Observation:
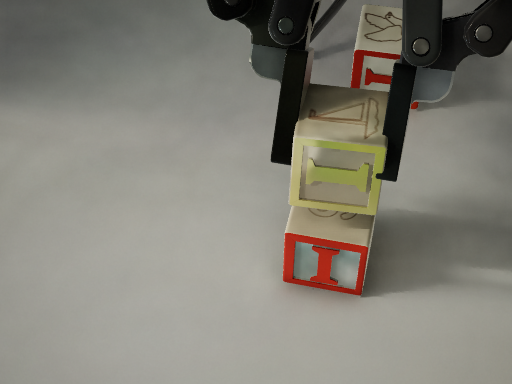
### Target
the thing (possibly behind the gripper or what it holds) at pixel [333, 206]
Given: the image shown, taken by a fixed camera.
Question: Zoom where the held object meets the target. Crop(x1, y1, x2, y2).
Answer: crop(190, 70, 420, 300)
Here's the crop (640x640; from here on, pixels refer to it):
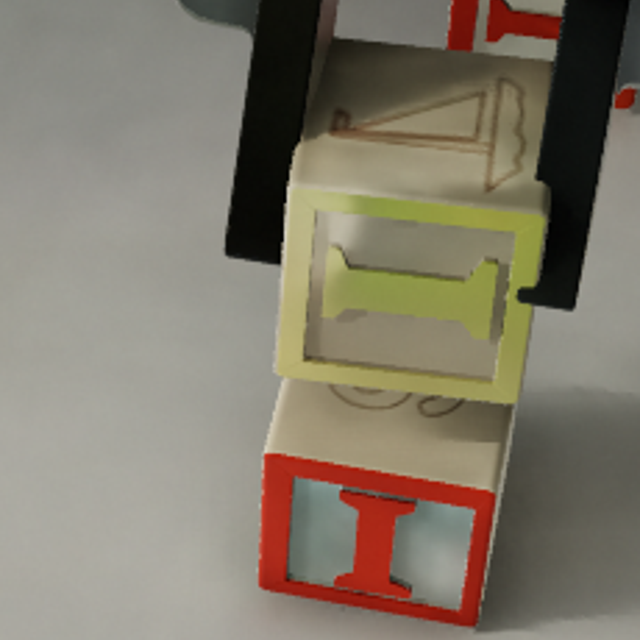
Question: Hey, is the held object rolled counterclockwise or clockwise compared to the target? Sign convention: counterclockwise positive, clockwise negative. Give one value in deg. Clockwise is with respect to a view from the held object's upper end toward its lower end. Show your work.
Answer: Across its lower end, its midline runs from (286, 298) to (525, 325)
Matched to the target, that would run from (288, 292) to (524, 331)
So it's rolled about 4° counterclockwise
Answer: 4
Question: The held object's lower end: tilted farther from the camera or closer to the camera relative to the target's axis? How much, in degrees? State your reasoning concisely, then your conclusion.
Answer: If it were straight, the held object would be seen about 42° from end-on
It's seen about 51° from end-on
Its upper end leans 51 - 42 = 9° farther from the camera, so its lower end points closer to the camera
Answer: closer, 9°
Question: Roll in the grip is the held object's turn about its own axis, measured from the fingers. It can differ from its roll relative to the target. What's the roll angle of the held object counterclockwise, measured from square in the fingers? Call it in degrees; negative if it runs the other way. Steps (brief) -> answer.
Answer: Across its lower end, its midline runs from (286, 298) to (525, 325)
Square in the fingers, that would run from (288, 292) to (524, 331)
So it's rolled about 4° counterclockwise
Answer: 4
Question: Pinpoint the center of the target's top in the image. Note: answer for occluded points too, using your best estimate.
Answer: (399, 380)
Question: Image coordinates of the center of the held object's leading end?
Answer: (405, 312)
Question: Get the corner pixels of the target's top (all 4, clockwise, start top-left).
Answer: (307, 273), (532, 310), (498, 494), (261, 453)
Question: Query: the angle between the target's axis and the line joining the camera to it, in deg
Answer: 40°
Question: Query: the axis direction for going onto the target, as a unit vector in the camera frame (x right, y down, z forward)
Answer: [-0.01, 0.65, 0.76]
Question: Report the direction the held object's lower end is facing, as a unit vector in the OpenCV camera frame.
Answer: [-0.04, 0.76, 0.65]
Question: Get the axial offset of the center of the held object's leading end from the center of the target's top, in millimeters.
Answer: 12.8 mm
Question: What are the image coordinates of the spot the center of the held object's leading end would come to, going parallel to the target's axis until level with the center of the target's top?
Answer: (399, 378)
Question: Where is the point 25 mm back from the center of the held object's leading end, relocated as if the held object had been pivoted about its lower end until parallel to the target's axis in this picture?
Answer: (420, 170)
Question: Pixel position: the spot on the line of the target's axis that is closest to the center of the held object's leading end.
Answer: (406, 313)
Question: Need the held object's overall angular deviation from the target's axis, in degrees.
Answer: 9°
